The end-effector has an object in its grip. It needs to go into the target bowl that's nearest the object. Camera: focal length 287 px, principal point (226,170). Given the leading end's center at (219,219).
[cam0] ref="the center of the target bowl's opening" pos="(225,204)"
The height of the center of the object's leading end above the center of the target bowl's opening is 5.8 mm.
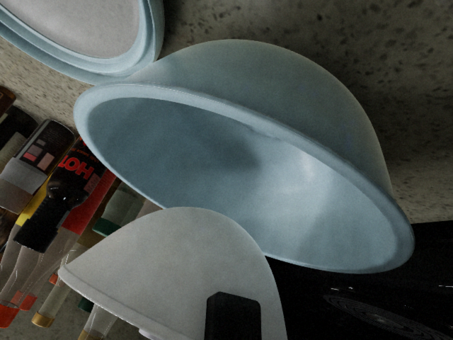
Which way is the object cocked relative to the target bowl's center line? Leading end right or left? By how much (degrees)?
0°
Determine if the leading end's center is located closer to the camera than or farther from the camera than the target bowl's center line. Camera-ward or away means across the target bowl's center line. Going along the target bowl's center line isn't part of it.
farther
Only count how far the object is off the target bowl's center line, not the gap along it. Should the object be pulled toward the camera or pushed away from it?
pulled
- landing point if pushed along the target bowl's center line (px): (223,210)
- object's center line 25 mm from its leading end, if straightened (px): (202,257)
